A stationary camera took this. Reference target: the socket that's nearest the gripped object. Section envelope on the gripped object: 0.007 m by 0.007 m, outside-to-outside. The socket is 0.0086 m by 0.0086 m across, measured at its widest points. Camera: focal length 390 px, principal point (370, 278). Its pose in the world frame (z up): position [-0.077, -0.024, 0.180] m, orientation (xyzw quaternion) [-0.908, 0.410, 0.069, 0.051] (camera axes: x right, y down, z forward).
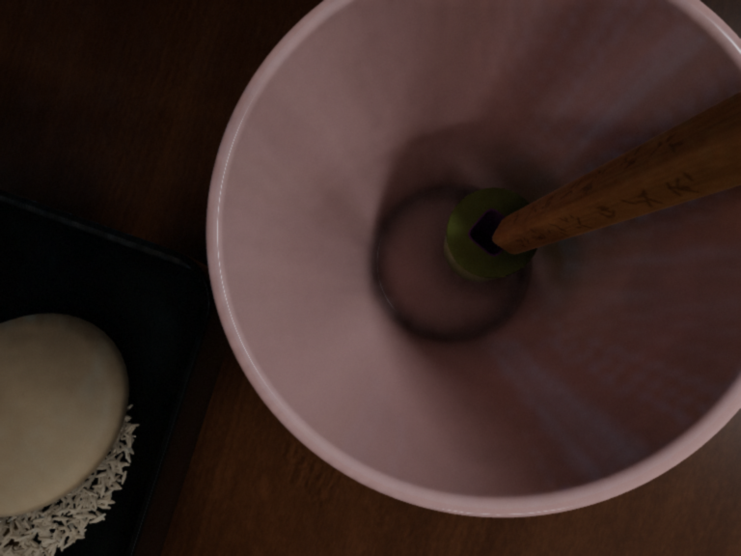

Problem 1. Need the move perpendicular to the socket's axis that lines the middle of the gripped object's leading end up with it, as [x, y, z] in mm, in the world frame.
[-0.5, 3.3, 0.0]
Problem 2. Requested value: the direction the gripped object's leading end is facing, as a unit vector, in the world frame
[-0.21, 0.17, -0.96]
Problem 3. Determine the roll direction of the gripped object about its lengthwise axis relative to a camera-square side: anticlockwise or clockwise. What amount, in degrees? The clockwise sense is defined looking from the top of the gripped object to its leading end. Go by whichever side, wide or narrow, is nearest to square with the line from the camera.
Anticlockwise, 35°
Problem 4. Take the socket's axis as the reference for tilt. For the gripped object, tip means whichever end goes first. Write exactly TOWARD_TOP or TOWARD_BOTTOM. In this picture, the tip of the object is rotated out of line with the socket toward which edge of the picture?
TOWARD_BOTTOM
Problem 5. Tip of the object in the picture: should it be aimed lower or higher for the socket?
higher
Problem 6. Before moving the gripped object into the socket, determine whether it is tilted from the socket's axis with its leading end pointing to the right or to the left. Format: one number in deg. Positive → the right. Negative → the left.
-15
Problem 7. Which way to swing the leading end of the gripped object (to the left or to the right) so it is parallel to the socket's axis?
Right
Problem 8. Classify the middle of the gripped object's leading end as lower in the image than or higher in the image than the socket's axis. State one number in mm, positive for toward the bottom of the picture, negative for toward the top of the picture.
+2
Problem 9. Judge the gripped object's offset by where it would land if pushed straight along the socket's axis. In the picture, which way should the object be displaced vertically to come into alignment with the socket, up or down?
Up
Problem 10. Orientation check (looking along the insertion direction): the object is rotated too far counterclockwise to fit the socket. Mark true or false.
True
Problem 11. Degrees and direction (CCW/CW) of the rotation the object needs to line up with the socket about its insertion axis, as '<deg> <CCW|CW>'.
10 CW
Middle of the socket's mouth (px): (492, 232)
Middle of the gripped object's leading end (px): (508, 236)
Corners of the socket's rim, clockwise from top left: (490, 207), (519, 230), (494, 257), (466, 234)
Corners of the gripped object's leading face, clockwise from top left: (503, 215), (528, 231), (514, 257), (488, 240)
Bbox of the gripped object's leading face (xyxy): [488, 215, 528, 257]
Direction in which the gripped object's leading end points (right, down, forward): [-0.10, 0.08, 0.99]
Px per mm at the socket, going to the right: 4.3
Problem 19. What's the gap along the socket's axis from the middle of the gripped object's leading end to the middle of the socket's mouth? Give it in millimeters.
Hard to tell when looking along the axis: about 2 to 13 mm. A side view would settle it.
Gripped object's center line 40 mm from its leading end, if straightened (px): (566, 192)
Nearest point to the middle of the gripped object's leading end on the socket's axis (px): (495, 228)
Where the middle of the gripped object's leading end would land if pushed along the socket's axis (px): (504, 239)
